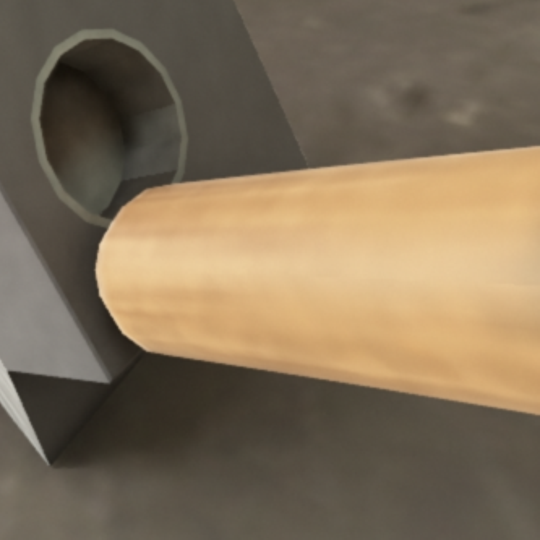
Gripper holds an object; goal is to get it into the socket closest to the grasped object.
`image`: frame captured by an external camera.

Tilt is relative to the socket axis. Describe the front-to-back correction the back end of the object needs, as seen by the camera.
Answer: Leaning away from the camera
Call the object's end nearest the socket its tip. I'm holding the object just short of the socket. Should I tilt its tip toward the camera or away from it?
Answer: Toward the camera.
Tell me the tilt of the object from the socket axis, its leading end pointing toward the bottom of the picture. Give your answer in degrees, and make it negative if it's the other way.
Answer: 0
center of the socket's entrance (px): (114, 129)
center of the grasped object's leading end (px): (149, 270)
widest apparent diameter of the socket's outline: 186 px
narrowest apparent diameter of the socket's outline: 137 px
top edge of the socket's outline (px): (100, 37)
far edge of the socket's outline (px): (180, 122)
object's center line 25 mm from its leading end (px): (253, 268)
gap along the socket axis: 4 mm
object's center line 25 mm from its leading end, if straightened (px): (268, 264)
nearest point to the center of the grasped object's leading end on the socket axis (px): (131, 124)
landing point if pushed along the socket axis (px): (132, 271)
